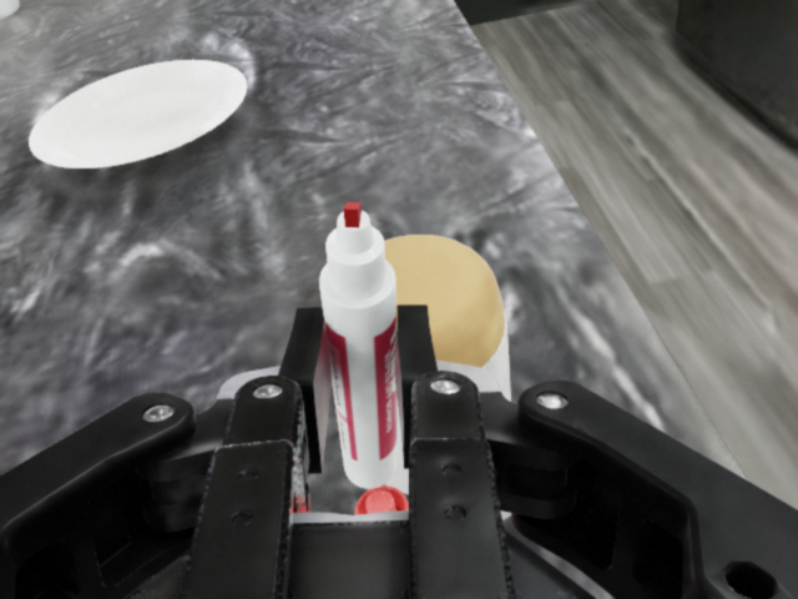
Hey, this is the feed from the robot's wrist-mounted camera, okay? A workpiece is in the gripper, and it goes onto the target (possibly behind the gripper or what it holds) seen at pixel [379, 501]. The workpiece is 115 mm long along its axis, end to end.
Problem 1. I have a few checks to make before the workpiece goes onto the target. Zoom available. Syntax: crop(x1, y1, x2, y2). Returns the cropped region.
crop(280, 370, 430, 520)
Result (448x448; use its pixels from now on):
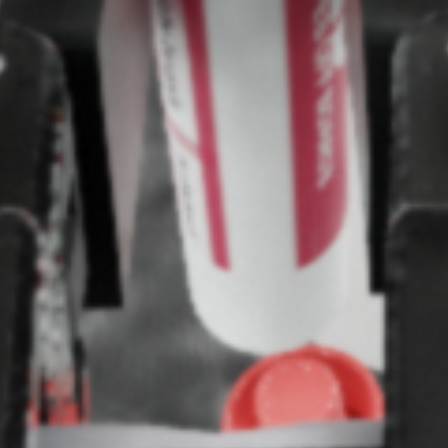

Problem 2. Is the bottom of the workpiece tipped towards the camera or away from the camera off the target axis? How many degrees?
away, 11°

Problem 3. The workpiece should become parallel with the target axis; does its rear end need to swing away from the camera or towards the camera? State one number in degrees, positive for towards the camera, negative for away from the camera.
-11

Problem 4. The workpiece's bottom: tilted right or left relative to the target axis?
left

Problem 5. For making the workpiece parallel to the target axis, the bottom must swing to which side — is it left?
no

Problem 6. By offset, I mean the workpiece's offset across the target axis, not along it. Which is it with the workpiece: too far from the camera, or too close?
Too far from the camera, 3 mm.

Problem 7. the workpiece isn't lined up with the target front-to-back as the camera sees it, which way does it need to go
forward, toward the camera
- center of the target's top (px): (295, 392)
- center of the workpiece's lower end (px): (269, 283)
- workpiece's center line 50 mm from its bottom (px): (251, 36)
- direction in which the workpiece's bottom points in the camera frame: [0.00, 0.63, 0.78]
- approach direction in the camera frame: [0.14, 0.73, 0.66]
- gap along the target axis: 17 mm
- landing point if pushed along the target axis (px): (293, 369)
